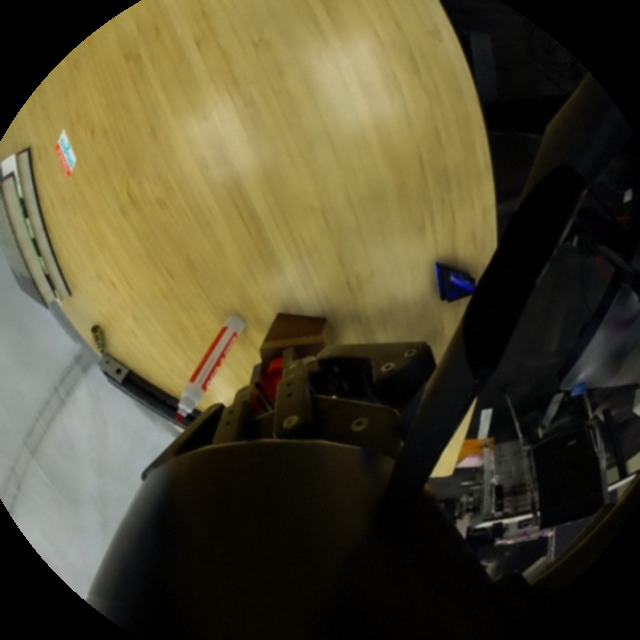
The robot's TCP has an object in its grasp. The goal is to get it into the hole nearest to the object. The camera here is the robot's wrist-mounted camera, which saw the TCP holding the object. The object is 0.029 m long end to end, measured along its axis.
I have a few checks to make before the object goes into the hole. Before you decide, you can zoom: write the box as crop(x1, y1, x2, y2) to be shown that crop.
crop(220, 310, 320, 410)
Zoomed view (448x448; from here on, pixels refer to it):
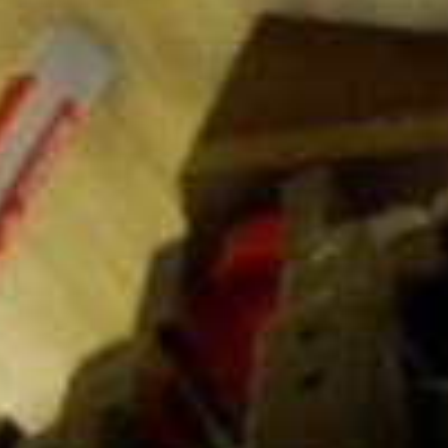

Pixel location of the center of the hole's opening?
[275, 254]

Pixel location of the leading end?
[272, 257]

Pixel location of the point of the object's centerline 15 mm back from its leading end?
[272, 294]

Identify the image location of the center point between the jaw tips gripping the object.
[268, 264]

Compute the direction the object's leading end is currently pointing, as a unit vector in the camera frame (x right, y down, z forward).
[-0.15, -0.19, 0.97]

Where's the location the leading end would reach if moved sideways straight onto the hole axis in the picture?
[274, 256]

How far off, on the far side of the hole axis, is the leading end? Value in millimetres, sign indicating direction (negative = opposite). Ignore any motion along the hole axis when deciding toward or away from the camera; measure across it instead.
+0.1

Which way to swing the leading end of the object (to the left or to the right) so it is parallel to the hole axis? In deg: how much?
right, 3°
